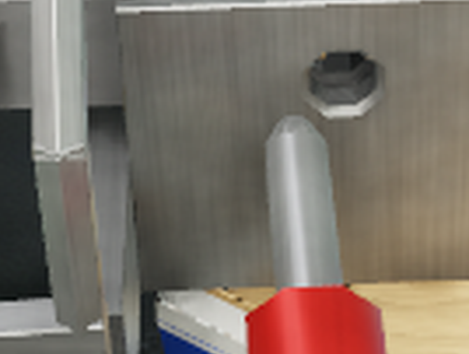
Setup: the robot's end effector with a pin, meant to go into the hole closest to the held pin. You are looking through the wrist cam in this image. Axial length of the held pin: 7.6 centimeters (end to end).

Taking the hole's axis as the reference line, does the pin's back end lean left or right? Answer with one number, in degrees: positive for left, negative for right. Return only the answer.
-1

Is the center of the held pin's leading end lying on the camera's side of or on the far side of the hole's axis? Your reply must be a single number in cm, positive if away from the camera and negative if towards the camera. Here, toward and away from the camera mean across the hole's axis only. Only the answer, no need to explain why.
0.26

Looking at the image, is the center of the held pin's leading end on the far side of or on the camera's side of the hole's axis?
far side

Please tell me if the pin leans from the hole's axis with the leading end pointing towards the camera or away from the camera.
towards

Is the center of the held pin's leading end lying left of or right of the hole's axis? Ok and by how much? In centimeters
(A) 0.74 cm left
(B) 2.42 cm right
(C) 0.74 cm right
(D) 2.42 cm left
A

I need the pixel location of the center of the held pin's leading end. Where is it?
(293, 125)

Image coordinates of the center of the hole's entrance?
(344, 83)

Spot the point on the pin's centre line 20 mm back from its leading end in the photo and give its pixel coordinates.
(304, 240)

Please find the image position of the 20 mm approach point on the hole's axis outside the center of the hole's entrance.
(355, 179)

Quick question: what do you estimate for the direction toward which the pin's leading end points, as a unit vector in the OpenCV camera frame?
[-0.04, -0.69, 0.73]

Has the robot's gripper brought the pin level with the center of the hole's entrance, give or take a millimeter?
no

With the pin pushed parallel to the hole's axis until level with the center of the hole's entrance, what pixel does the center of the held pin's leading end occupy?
(291, 103)

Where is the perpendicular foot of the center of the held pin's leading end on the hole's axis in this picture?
(346, 104)
